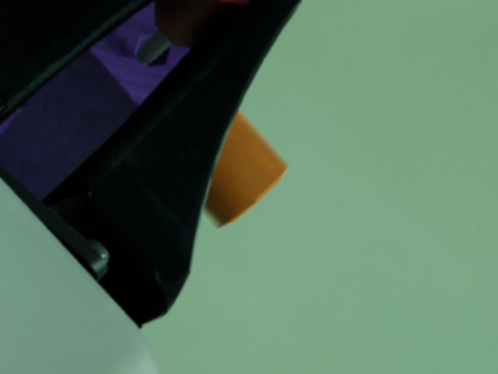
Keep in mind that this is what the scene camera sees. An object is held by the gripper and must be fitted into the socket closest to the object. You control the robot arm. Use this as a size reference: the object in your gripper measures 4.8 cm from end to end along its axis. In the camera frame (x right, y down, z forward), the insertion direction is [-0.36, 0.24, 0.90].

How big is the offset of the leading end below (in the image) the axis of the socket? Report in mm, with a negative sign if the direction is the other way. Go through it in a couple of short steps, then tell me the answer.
Leading end at x=141, y=59, socket at x=152, y=50
Gap along the axis ≈ 1.9 mm
Pushed straight in, it lands at x=138, y=61
Its miss has a component of 12.9 px down in the image
Scale that way ≈ 4.44 px/mm
Offset = 12.9 / 4.44 = 2.9 mm
Answer: 2.9

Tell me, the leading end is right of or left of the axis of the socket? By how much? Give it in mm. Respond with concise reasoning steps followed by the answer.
Leading end at x=141, y=59, socket at x=152, y=50
Gap along the axis ≈ 1.9 mm
Pushed straight in, it lands at x=138, y=61
Its miss has a component of 13.9 px left
Scale that way ≈ 4.5 px/mm
Offset = 13.9 / 4.5 = 3.1 mm
Answer: left, 3.1 mm

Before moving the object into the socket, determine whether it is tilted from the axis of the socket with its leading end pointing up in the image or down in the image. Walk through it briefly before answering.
Leading end at x=141, y=59
30 mm back along its center line: x=195, y=7
If it were straight, that would be at x=184, y=16
The difference has a component of 10.4 px up in the image
At about 4.88 px/mm, that's 10.4 / 4.88 = 2.1 mm
Its tail end leans asin(2.1 / 30) = 4° that way, so its leading end points down in the image
Answer: down

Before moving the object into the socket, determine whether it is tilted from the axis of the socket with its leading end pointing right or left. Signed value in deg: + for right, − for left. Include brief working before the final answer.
Leading end at x=141, y=59
30 mm back along its center line: x=195, y=7
If it were straight, that would be at x=184, y=16
The difference has a component of 10.6 px right
At about 4.94 px/mm, that's 10.6 / 4.94 = 2.1 mm
Its tail end leans asin(2.1 / 30) = 4° that way, so its leading end points left
Answer: -4
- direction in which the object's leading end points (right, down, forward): [-0.42, 0.30, 0.85]
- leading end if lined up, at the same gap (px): x=155, y=47
